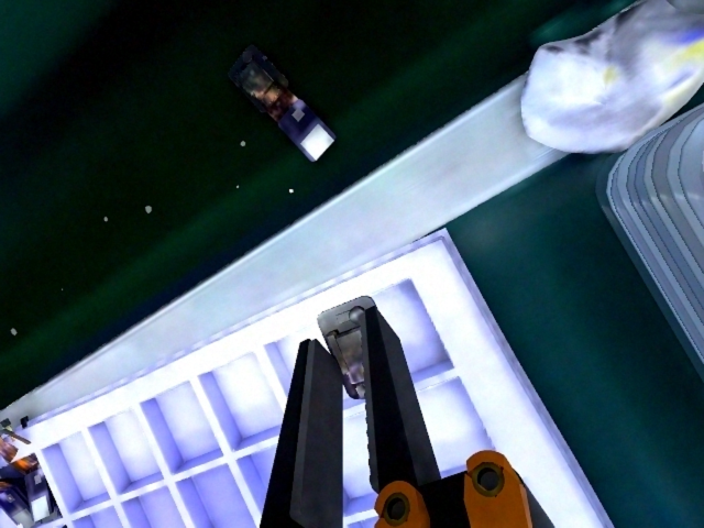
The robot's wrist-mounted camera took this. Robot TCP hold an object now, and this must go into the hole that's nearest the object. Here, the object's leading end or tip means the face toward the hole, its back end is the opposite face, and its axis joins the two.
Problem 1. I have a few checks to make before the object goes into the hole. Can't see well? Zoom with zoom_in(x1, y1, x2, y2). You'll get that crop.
zoom_in(230, 140, 510, 420)
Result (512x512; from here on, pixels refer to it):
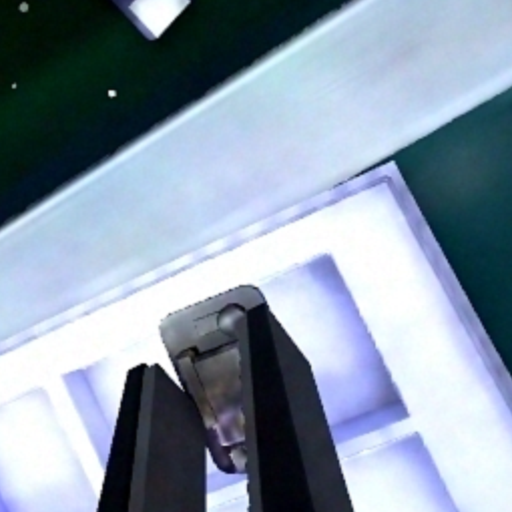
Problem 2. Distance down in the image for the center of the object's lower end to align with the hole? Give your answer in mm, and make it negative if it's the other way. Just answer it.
11.1
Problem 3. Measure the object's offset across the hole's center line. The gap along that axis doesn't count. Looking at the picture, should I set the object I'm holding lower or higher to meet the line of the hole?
lower
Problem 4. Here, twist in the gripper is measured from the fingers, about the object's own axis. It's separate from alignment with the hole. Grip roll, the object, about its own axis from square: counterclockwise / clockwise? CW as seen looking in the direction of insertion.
Clockwise
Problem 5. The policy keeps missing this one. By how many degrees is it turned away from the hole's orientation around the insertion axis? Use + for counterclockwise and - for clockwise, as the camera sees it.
-3.5°
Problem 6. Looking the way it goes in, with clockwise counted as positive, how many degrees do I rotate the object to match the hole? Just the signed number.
-3.5
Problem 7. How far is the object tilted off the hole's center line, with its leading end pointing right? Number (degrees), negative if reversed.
-1.2
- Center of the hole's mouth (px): [298, 362]
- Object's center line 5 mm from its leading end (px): [234, 386]
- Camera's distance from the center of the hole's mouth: 21.0 cm
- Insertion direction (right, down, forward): [0.25, -0.08, 0.96]
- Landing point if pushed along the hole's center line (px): [280, 325]
